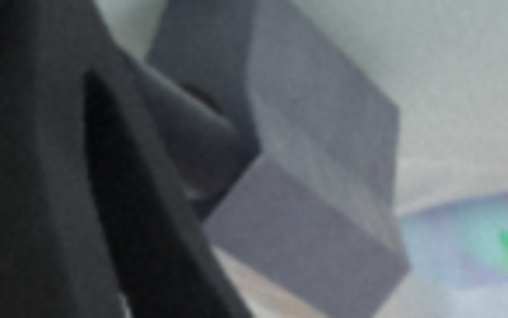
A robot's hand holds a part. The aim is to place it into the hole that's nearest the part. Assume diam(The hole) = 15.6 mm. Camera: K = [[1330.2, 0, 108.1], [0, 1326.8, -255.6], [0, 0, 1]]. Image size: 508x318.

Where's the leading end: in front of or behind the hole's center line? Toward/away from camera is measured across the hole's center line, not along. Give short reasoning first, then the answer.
Leading end at x=202, y=156, hole at x=174, y=138
Gap along the axis ≈ 1.2 mm
Pushed straight in, it lands at x=206, y=159
Its miss has a component of 38.2 px toward the viewer
Scale that way ≈ 6.22 px/mm
Offset = 38.2 / 6.22 = 6.1 mm
Answer: in front
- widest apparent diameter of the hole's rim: 115 px
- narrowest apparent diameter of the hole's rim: 94 px
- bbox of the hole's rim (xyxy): [125, 83, 225, 195]
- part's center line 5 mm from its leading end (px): x=185, y=145
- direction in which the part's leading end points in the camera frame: [0.51, 0.51, 0.69]
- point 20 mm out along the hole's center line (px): x=103, y=87
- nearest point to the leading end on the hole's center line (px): x=170, y=135
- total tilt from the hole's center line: 2°
